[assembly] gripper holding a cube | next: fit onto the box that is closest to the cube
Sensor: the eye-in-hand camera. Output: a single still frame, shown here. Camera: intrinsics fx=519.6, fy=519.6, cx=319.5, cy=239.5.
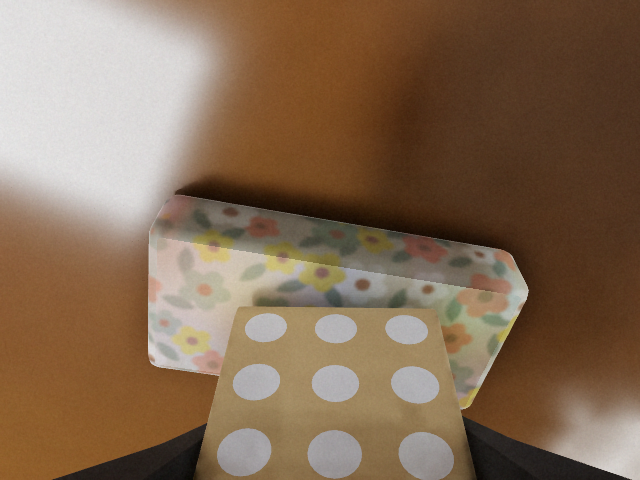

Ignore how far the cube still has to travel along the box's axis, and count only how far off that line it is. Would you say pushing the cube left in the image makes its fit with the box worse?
No
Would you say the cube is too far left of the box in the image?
No
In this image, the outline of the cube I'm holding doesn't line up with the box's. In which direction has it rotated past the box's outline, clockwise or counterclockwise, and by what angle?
Counterclockwise, 11.3°.
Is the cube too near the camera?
No
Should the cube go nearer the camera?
Yes
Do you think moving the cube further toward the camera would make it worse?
No
